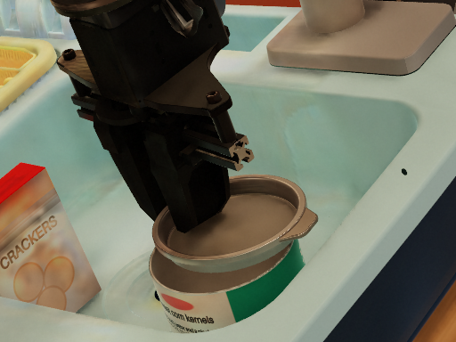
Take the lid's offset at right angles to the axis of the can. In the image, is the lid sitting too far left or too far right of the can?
Right
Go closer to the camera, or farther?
Farther.
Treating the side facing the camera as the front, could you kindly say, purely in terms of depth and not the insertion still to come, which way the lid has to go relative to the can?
Toward the back
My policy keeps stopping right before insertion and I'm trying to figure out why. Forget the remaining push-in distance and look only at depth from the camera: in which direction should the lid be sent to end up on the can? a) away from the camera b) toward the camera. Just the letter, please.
a
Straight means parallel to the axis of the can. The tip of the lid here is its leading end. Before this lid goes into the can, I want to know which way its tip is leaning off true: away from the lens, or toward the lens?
Toward the lens
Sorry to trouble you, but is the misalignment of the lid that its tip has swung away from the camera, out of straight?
No
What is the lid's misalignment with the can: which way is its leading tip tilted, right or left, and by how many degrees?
Left, 2 degrees
